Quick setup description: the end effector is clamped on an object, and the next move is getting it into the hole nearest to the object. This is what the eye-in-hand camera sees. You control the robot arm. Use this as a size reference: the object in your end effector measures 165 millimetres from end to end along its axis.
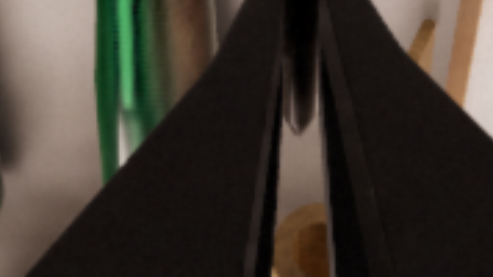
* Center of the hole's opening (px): (318, 249)
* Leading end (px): (298, 132)
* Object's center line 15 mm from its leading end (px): (300, 64)
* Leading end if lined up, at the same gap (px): (322, 167)
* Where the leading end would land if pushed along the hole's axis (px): (297, 212)
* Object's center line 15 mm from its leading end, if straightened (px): (300, 70)
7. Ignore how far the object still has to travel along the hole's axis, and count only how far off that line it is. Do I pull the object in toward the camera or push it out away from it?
Pull it in toward the camera, 6.8 mm.
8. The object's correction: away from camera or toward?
Toward the camera.
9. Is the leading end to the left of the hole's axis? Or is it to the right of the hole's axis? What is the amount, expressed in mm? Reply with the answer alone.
Left, 4.3 mm
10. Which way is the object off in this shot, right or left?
It's off to the left.
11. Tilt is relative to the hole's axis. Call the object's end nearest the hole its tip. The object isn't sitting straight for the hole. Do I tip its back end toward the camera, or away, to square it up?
Toward
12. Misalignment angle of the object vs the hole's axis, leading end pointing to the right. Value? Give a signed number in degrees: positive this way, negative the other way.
0
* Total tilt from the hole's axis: 6°
